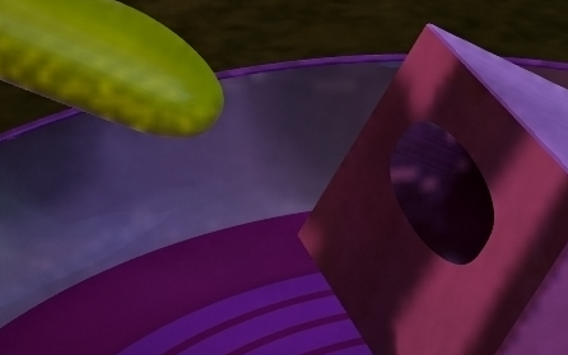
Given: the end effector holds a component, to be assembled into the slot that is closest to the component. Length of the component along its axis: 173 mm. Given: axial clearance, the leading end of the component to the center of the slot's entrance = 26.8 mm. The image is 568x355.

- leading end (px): (214, 97)
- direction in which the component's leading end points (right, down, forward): [0.70, 0.32, 0.64]
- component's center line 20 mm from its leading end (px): (42, 30)
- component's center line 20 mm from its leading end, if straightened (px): (42, 29)
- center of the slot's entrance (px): (439, 190)
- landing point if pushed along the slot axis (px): (408, 174)
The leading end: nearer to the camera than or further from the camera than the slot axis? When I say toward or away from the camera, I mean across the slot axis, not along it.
further
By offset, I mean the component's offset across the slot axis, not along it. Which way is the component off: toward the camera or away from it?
Away from the camera, 7 mm.
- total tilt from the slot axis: 1°
